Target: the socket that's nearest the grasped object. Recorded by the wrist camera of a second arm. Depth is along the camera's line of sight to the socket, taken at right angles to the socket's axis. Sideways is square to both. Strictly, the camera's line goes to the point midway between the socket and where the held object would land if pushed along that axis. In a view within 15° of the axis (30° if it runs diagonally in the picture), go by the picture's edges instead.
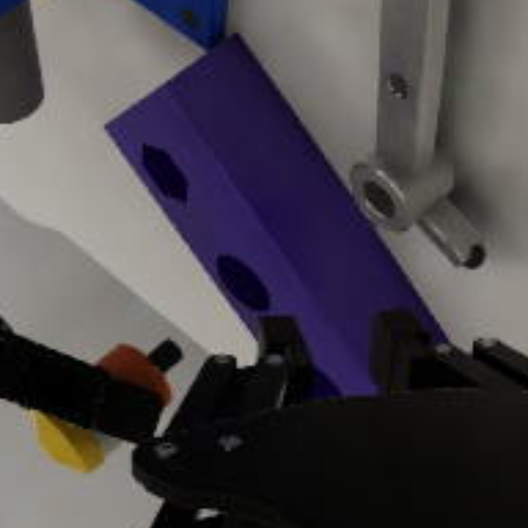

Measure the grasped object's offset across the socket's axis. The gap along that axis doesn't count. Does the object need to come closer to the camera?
Yes.
